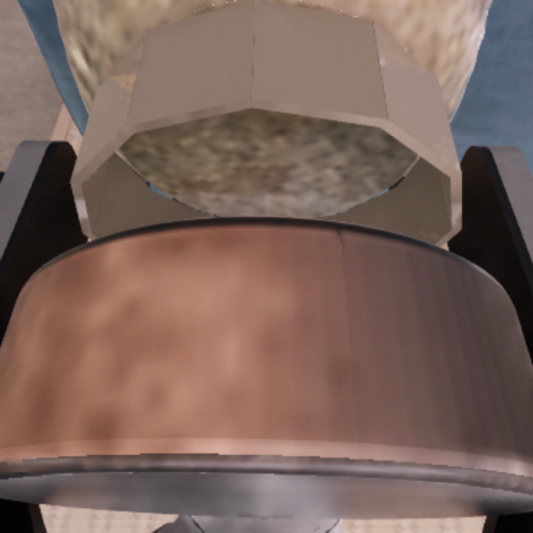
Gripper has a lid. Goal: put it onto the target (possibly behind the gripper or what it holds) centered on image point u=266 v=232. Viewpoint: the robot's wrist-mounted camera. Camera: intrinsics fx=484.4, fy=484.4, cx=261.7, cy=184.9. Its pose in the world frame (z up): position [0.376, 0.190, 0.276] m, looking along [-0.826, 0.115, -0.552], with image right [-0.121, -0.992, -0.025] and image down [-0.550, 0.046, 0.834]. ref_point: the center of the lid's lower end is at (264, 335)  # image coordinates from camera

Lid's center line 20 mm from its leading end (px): (261, 501)
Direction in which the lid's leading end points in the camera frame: [0.02, -0.80, 0.60]
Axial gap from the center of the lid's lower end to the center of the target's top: 15.2 mm
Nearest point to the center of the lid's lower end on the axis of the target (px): (264, 329)
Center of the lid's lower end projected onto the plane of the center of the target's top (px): (266, 240)

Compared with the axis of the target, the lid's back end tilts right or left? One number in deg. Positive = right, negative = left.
0

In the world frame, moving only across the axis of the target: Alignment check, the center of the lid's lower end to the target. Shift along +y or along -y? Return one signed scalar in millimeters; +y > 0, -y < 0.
-0.4

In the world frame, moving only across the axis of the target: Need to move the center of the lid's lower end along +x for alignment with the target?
Yes

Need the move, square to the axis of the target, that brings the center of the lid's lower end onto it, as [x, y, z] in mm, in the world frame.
[2.9, -0.4, 0.0]

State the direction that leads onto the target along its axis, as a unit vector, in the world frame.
[0.00, 0.00, -1.00]

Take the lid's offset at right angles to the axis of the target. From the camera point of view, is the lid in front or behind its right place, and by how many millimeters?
Behind, 3.0 mm

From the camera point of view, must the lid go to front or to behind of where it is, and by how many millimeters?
To front, 3.0 mm

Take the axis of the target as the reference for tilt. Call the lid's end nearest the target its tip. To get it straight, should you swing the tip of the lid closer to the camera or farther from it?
closer
